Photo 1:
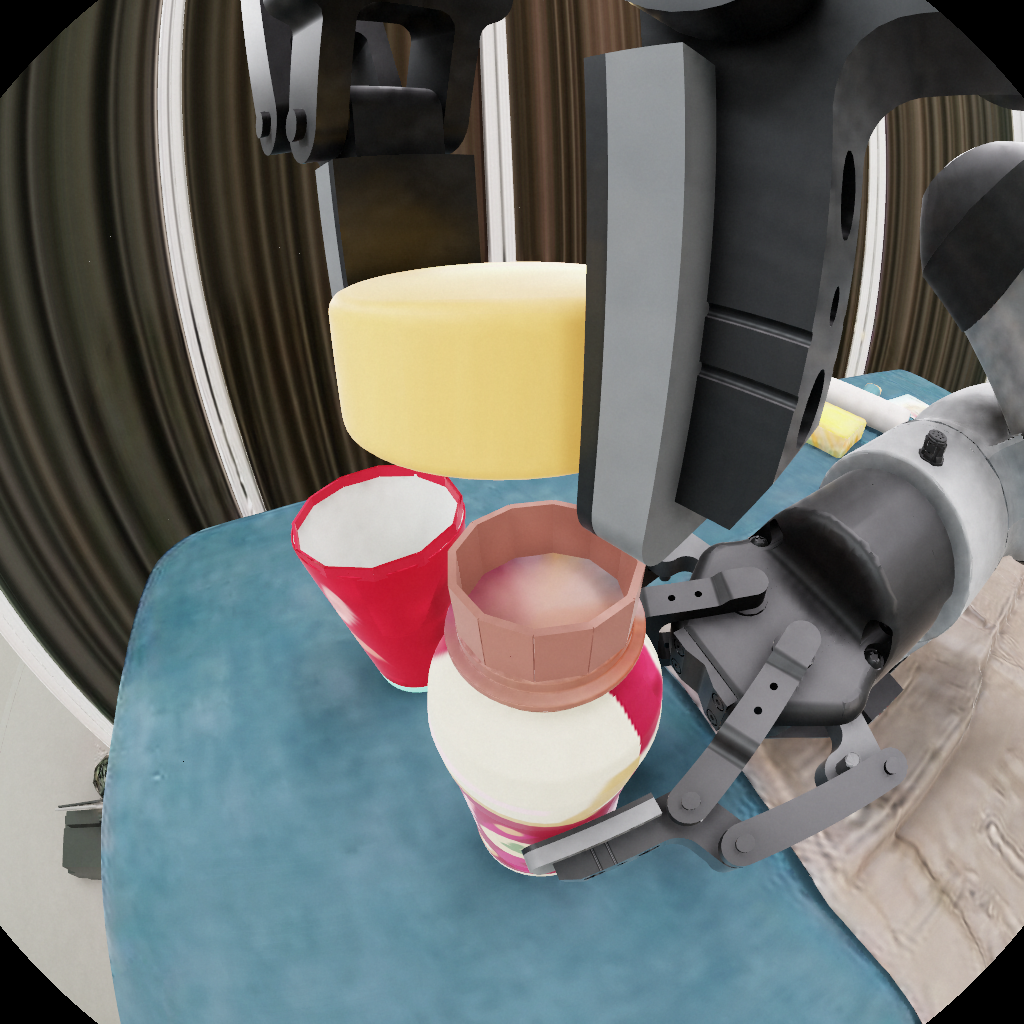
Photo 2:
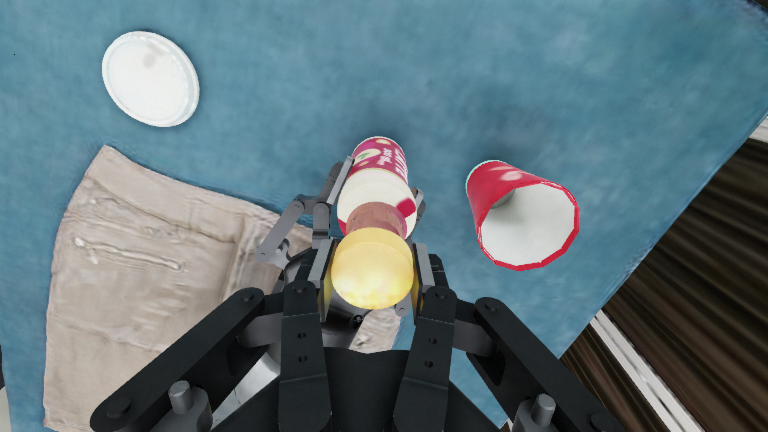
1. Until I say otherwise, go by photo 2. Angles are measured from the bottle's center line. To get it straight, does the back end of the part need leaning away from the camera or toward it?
Toward the camera
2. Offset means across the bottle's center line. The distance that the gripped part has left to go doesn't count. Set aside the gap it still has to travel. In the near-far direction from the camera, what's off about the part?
It's too near the camera.
